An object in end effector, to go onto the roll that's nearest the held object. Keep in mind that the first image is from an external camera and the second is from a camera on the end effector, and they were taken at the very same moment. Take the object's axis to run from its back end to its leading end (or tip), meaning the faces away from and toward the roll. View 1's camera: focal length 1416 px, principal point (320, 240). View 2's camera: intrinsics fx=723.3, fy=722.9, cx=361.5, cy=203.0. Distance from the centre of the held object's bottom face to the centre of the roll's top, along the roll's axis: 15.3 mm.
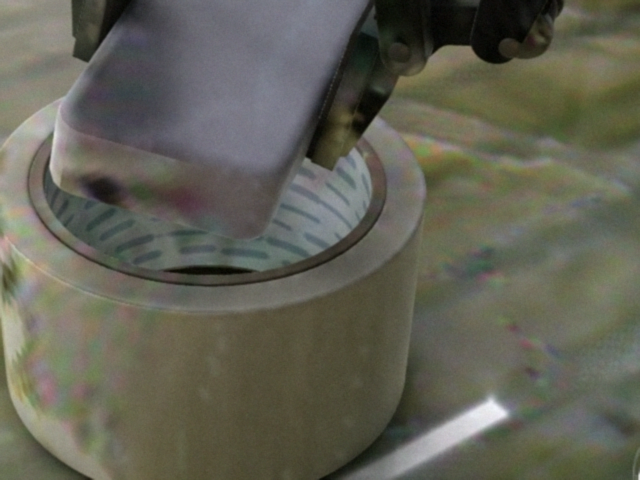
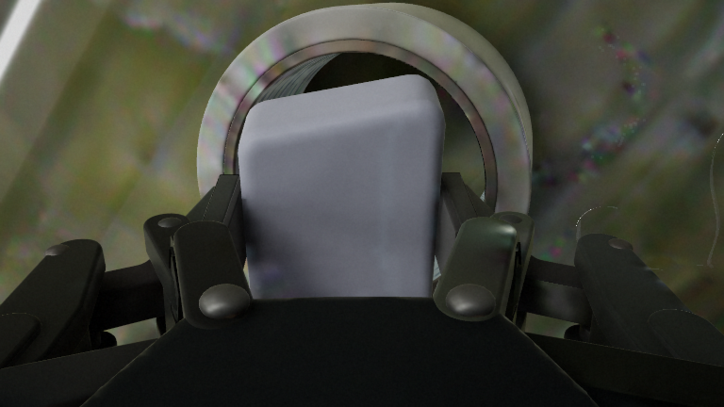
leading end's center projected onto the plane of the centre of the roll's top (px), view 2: (354, 185)
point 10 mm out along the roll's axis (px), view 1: (210, 137)
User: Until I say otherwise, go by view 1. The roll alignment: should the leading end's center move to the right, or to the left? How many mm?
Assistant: 0 mm
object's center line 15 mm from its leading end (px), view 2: (341, 228)
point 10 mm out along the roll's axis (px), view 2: (346, 191)
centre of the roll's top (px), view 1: (209, 174)
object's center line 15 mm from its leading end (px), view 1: (221, 72)
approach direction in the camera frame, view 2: [0.23, -0.27, 0.93]
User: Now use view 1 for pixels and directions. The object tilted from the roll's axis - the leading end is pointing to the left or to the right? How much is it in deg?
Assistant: 10 degrees left
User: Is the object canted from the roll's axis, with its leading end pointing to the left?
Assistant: yes
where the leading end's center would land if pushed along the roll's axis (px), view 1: (208, 175)
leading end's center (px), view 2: (341, 199)
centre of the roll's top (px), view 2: (354, 182)
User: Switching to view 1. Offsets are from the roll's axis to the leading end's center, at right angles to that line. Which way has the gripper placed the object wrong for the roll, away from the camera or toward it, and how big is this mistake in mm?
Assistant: Toward the camera, 1 mm.
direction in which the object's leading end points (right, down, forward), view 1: [-0.23, 0.58, 0.78]
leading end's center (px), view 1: (209, 118)
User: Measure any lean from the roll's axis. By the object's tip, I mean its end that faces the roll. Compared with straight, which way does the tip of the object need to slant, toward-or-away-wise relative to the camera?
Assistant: Toward the camera
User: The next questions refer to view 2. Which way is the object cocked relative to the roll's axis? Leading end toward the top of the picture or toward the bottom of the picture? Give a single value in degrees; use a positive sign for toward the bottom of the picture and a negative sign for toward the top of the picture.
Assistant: -13
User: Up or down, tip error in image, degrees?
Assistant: Up 13°
